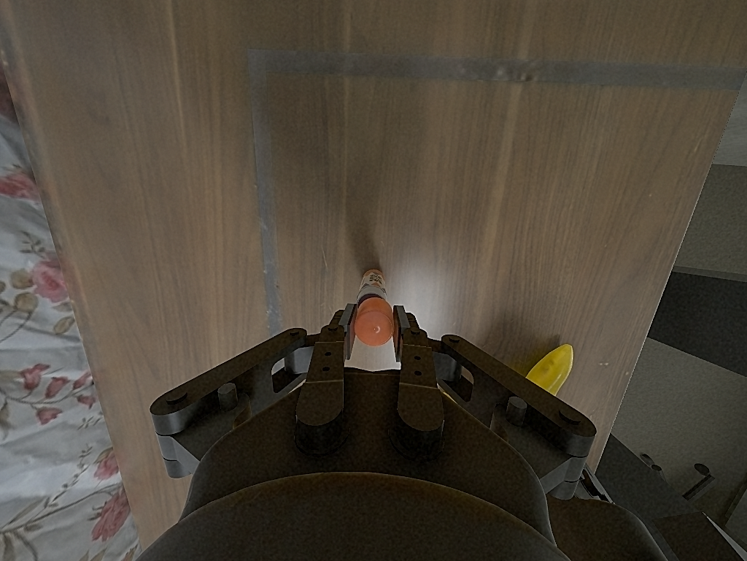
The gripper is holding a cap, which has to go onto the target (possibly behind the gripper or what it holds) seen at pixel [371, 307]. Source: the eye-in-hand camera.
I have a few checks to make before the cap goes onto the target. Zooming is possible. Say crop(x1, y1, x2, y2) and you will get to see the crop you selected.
crop(340, 260, 440, 360)
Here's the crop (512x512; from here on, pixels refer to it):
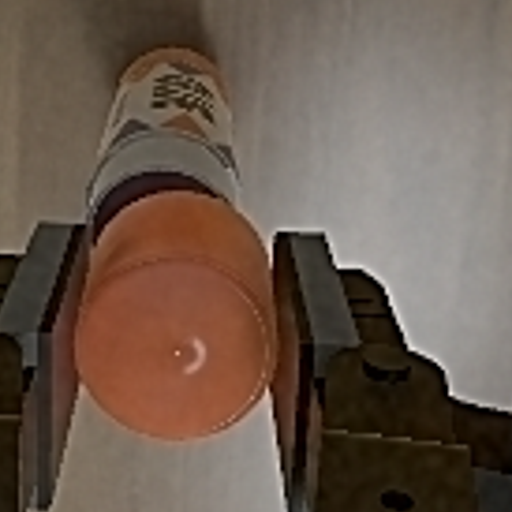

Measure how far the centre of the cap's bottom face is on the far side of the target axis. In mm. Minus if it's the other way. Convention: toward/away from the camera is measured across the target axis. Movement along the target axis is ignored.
+2

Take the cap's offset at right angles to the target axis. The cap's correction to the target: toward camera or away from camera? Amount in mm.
Toward camera, 2 mm.

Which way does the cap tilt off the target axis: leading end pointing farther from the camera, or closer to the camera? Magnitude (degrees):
0°

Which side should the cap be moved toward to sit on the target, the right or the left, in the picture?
left

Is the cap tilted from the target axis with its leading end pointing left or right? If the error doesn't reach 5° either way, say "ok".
ok

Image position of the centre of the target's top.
(161, 240)

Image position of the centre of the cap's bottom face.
(180, 278)

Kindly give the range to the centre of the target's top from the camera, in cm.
17.8 cm

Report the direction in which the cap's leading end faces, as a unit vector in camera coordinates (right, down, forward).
[0.03, -0.23, 0.97]

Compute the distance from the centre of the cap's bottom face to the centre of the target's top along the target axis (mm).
10

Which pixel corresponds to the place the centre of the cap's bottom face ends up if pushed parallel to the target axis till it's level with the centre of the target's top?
(180, 253)
